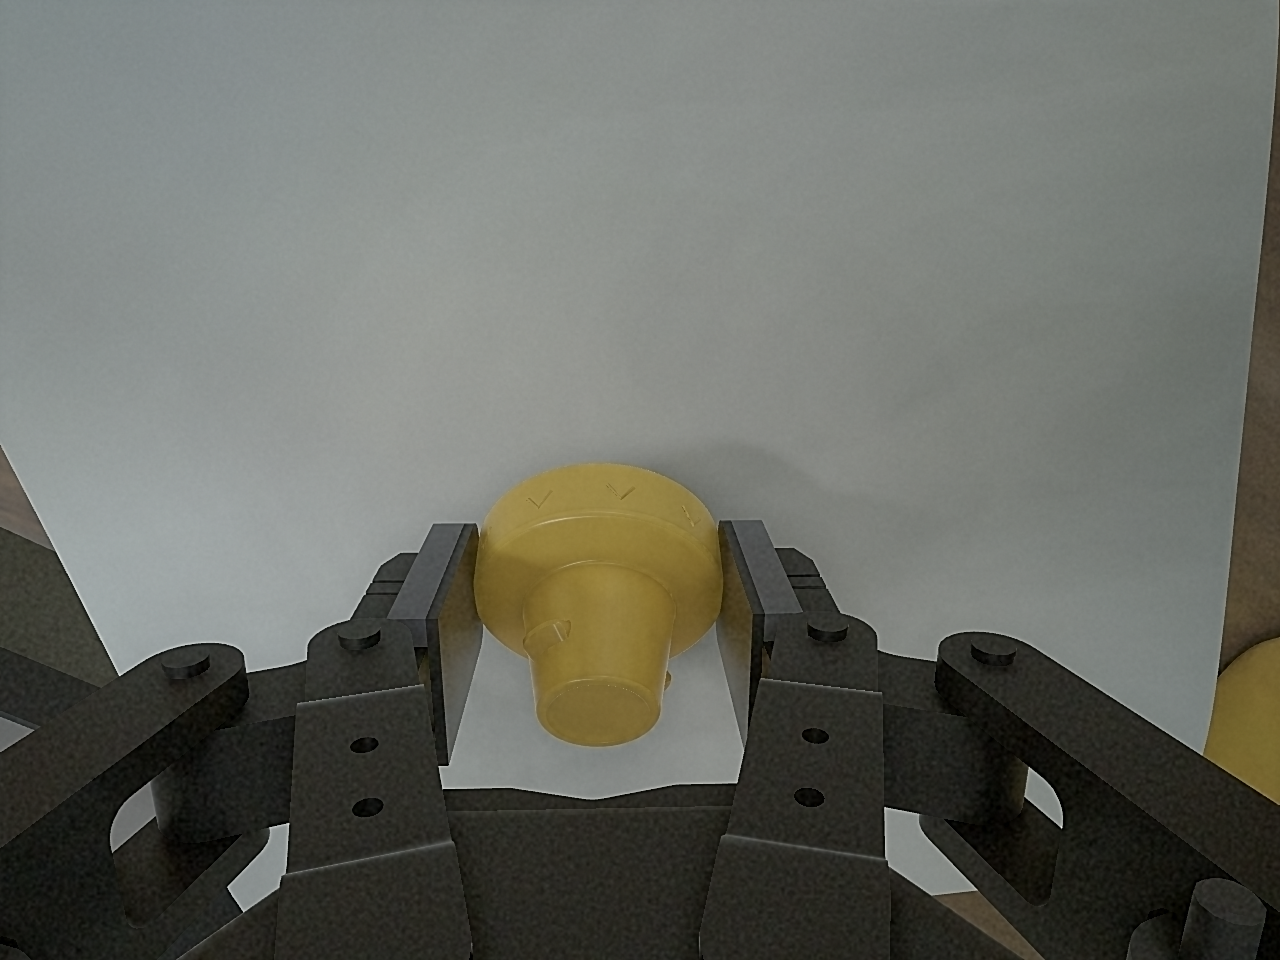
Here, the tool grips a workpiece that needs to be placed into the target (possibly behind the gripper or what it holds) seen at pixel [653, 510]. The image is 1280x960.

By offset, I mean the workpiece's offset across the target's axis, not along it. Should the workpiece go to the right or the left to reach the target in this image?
The right
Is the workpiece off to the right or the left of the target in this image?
The left
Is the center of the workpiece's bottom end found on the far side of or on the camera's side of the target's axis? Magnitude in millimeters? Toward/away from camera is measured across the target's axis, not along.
1.4 mm to the far side
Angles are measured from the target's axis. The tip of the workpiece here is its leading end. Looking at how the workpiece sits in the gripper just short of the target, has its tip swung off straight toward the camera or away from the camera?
Its tip has swung 18° toward the camera.
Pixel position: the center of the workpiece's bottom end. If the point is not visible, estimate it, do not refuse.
(599, 551)
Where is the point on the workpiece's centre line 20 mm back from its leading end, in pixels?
(598, 646)
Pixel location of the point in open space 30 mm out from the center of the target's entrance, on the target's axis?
(662, 599)
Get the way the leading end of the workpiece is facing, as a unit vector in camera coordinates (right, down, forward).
[-0.03, -0.68, 0.73]
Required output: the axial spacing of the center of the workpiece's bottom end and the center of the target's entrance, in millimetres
11.7
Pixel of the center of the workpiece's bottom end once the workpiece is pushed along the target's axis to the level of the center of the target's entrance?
(599, 519)
